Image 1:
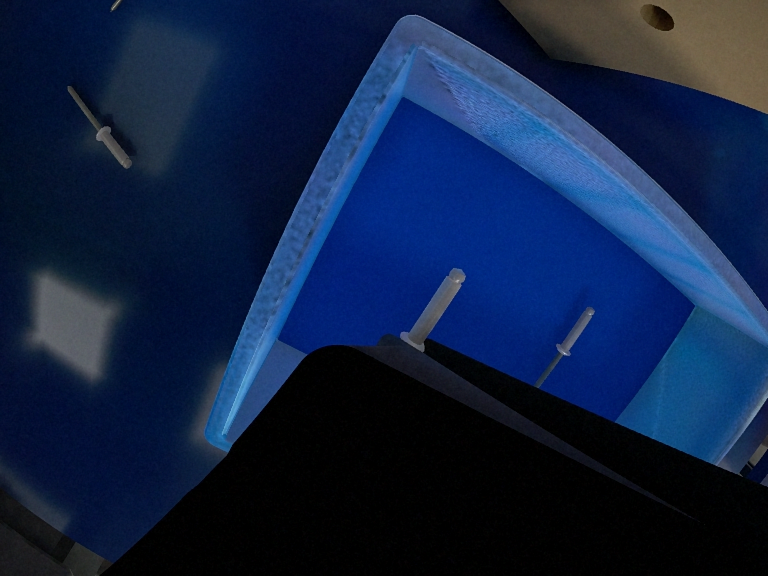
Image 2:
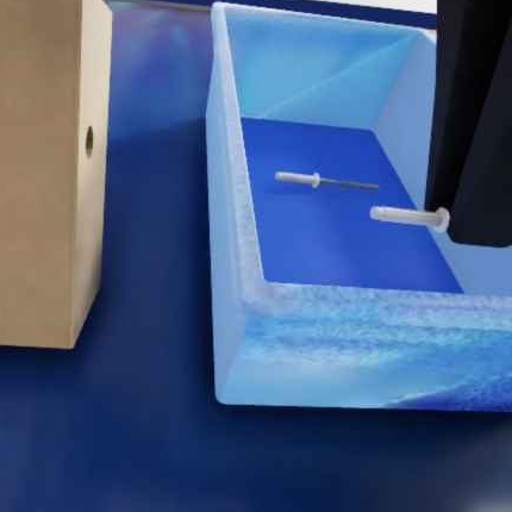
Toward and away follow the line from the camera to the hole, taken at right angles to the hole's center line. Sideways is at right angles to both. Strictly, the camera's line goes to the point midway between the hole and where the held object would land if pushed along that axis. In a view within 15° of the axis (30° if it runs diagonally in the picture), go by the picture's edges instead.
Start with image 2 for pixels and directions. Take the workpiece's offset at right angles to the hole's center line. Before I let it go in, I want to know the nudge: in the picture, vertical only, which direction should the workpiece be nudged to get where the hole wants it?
Up
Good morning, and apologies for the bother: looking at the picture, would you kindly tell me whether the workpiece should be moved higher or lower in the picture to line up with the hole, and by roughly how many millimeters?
Higher, by 9.6 mm
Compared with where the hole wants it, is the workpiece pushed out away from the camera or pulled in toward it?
Pulled in
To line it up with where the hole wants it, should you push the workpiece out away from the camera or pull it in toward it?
Push out
